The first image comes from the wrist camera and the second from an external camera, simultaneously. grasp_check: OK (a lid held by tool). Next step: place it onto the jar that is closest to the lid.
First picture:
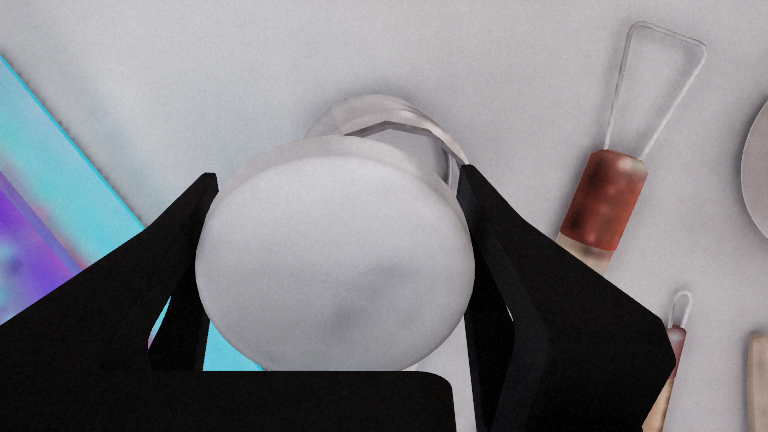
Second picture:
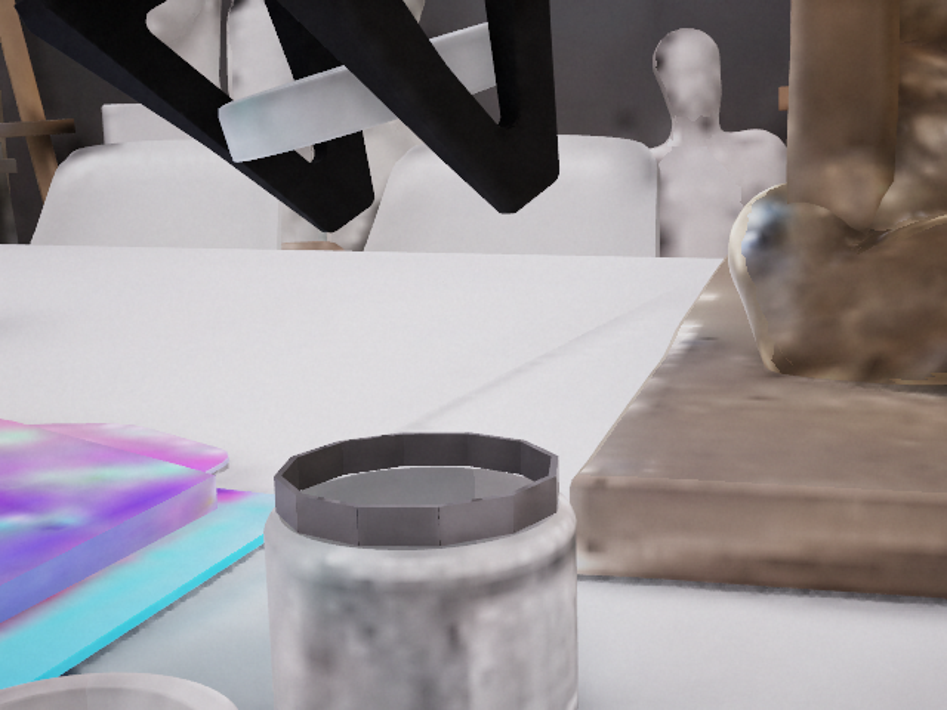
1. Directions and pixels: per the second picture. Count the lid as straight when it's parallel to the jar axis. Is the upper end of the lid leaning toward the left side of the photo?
Yes

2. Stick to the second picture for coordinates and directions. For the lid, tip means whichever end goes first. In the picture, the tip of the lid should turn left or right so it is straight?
left

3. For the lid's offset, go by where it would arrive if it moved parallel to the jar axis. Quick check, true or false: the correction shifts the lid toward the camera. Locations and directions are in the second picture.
True

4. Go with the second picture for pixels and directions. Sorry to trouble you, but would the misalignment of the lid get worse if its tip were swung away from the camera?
Yes

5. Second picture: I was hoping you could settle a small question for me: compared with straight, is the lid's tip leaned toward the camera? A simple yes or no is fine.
No

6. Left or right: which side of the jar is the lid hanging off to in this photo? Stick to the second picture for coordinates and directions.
left

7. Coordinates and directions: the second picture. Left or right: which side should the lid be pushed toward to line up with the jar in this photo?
right
